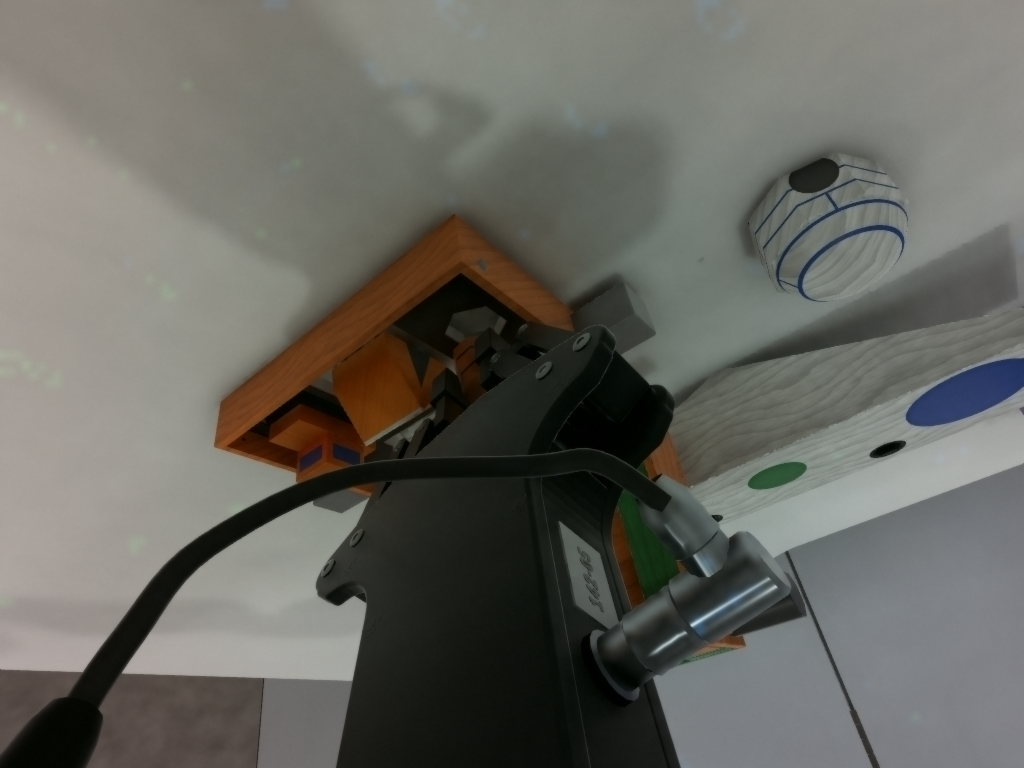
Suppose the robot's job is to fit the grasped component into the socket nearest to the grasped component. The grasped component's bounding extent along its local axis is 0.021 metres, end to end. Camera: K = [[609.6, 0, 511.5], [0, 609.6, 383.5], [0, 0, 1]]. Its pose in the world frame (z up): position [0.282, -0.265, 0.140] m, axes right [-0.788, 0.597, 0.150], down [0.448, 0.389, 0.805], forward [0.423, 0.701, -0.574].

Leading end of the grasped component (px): (475, 354)
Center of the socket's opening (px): (475, 328)
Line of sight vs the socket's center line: 49 degrees
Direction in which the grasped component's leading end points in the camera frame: [-0.24, -0.59, 0.77]
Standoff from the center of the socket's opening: 2.5 mm
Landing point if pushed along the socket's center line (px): (474, 348)
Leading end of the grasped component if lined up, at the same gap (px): (476, 333)
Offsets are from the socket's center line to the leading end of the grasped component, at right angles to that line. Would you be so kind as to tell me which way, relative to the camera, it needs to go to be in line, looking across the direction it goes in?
Toward the camera
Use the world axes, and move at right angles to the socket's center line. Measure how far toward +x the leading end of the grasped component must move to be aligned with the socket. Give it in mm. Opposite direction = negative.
-6.9
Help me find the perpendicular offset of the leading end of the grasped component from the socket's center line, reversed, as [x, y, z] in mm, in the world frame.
[-6.9, -7.7, 0.0]
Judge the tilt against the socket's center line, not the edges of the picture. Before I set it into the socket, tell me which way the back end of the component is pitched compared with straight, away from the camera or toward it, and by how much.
Toward the camera by 17°
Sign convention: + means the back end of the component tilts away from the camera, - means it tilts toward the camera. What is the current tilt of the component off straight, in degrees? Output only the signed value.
-17
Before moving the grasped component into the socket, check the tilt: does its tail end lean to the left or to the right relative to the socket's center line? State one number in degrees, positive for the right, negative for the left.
6
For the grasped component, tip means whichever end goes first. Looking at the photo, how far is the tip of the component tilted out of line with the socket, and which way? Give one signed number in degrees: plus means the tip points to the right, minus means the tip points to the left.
-6°
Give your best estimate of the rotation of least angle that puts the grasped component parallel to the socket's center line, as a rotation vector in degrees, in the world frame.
[-10, 15, 0]
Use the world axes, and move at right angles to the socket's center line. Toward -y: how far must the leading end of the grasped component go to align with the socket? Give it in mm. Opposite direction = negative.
7.7
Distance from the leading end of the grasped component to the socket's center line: 10.3 mm
